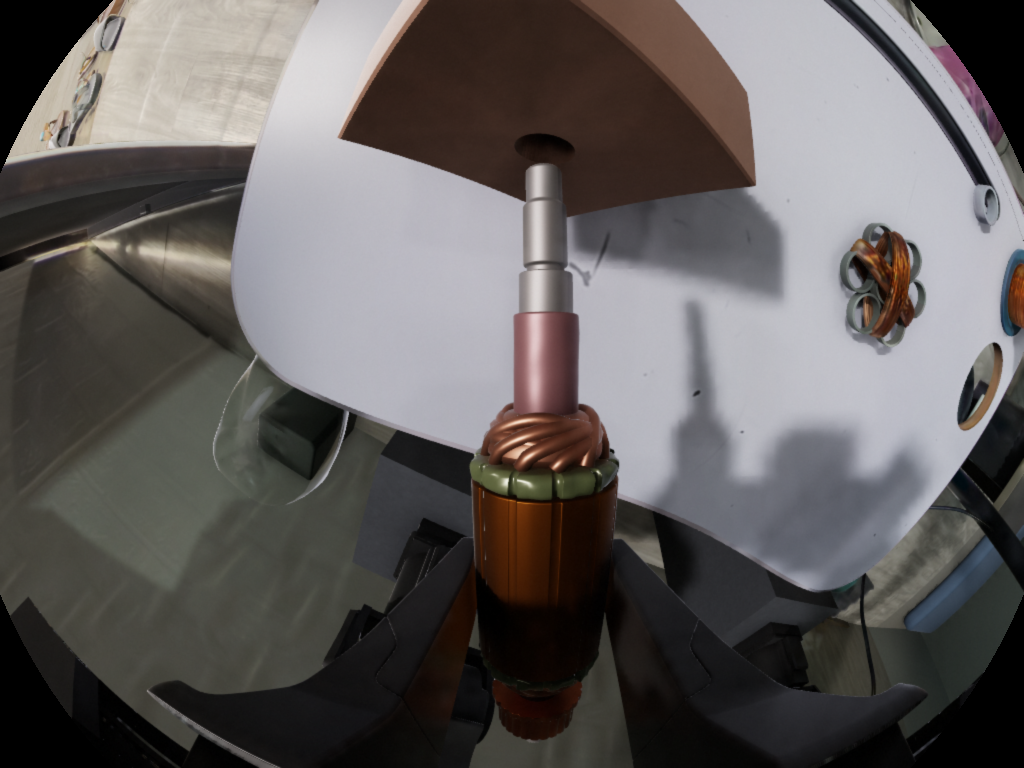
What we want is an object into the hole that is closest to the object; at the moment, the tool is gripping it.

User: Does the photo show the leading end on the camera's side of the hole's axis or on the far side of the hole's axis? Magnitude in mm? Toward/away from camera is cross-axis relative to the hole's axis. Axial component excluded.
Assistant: camera's side, 5 mm
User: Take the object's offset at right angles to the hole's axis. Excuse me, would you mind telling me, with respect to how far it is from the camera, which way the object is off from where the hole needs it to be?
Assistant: Too near the camera
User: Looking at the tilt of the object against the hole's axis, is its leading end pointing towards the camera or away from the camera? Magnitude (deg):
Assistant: towards, 1 deg
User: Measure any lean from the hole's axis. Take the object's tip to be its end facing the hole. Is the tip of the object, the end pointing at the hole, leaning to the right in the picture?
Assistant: No
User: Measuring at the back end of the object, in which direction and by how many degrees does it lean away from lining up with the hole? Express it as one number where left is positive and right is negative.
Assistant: -9°
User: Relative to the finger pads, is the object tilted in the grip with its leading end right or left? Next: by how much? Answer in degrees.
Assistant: 0 deg
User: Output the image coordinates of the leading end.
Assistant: (543, 169)
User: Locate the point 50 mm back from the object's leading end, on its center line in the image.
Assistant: (545, 395)
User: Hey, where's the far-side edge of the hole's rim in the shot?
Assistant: (542, 163)
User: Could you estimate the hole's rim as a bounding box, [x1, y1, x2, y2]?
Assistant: [514, 133, 575, 164]
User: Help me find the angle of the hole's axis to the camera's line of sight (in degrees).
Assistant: 59 deg
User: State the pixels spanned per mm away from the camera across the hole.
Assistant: 2.0
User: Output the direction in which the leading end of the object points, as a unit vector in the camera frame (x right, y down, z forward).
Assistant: [0.00, -1.00, -0.10]
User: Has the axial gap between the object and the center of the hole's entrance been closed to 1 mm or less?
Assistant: no
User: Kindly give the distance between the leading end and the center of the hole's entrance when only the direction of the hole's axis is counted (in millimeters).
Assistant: 8 mm
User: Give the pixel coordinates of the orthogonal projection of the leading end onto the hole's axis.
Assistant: (540, 177)
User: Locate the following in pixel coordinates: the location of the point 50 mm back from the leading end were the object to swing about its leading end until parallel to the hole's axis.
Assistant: (510, 393)
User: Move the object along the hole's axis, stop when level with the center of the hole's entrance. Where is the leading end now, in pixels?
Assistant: (547, 140)
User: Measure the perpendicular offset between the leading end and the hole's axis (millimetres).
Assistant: 5 mm
